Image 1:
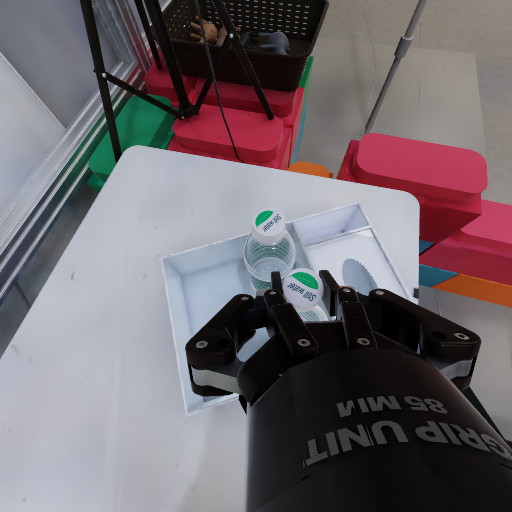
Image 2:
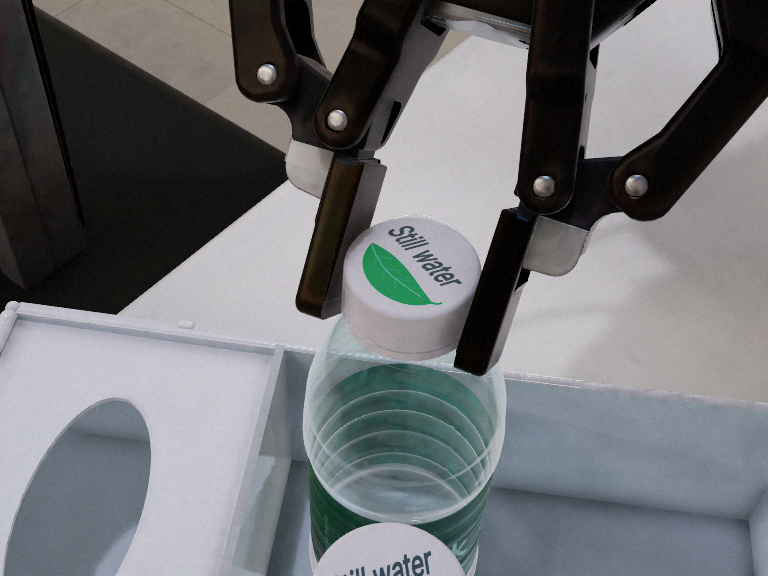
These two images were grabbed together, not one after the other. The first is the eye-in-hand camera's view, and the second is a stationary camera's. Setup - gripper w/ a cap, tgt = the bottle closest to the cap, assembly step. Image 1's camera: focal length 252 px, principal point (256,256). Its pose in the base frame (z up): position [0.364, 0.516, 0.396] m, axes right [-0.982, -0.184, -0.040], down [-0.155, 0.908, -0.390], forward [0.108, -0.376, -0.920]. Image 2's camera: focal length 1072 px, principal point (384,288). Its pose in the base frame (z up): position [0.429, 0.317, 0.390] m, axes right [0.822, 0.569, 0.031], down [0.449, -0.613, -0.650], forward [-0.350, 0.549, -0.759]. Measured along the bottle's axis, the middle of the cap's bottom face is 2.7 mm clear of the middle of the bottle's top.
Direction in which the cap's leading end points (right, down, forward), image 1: [0.03, 0.38, 0.92]
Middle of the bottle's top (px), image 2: (417,247)
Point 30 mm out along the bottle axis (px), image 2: (425,160)
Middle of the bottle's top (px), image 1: (310,318)
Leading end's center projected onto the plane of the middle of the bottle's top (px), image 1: (300,292)
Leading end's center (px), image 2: (409,307)
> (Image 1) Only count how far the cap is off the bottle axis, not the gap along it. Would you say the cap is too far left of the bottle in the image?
Yes
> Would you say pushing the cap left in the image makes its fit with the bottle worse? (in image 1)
Yes
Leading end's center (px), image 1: (300,291)
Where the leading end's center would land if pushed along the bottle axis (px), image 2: (409,314)
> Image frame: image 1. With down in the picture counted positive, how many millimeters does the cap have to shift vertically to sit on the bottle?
21 mm
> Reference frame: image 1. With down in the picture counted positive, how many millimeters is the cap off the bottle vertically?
-21 mm
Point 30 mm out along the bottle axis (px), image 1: (317,311)
